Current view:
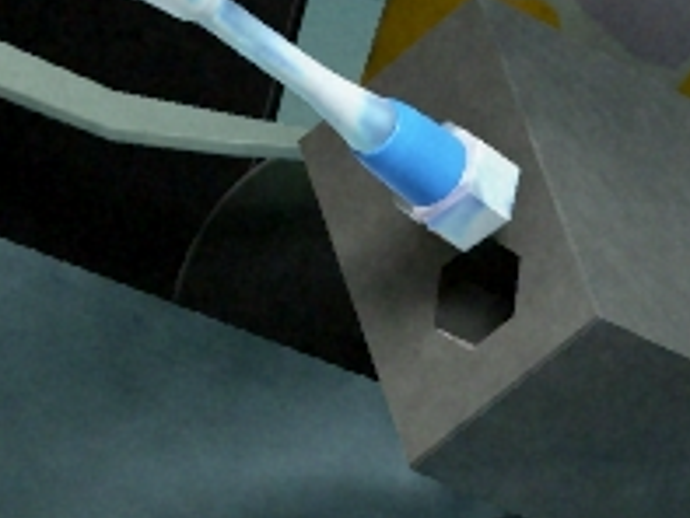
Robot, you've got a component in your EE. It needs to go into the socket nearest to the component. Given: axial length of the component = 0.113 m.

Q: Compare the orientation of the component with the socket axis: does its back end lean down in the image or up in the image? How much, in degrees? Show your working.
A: Leading end at [476, 201]
30 mm back along its center line: [257, 42]
If it were straight, that would be at [233, 85]
The difference has a component of 49.1 px up in the image
At about 12.47 px/mm, that's 49.1 / 12.47 = 3.9 mm
Its back end leans asin(3.9 / 30) = 7° that way, so its leading end points down in the image
Answer: 7 degrees up
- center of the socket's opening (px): [476, 292]
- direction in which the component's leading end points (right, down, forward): [0.61, 0.42, 0.67]
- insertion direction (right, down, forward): [0.68, 0.30, 0.67]
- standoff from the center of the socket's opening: 4.3 mm
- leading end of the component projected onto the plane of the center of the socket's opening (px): [510, 217]
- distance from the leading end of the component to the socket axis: 6.9 mm
